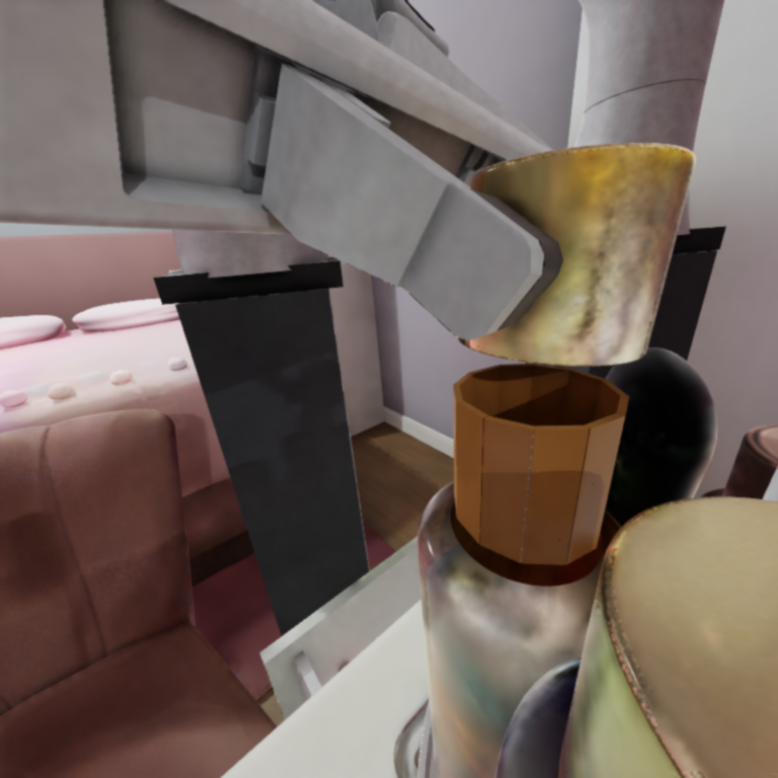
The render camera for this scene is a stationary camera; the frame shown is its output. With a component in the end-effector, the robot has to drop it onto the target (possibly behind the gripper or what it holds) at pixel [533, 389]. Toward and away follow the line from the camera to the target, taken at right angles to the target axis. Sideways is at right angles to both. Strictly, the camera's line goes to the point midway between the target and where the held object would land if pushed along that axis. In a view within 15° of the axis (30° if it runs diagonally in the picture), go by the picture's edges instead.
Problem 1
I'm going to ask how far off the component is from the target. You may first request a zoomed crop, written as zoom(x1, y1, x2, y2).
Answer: zoom(260, 60, 730, 530)
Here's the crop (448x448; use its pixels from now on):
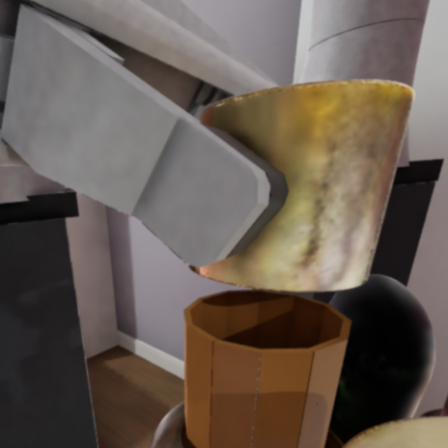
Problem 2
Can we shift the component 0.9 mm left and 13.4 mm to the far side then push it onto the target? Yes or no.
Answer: No. That move goes the wrong way. Swing the component's top 3° left and 3° to the near side, pivoting on its leading end. Shift the component 0.9 mm left and 13.4 mm to the near side. Then slide it straight on.
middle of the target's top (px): x=260, y=314
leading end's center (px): x=269, y=268
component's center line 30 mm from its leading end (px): x=290, y=131
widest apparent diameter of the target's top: 168 px
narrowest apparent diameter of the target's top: 61 px
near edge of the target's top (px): x=256, y=350
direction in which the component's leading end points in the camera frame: [0.02, 0.93, 0.37]
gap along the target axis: 6.9 mm
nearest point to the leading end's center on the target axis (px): x=263, y=284
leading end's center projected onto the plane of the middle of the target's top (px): x=266, y=294
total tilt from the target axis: 4°
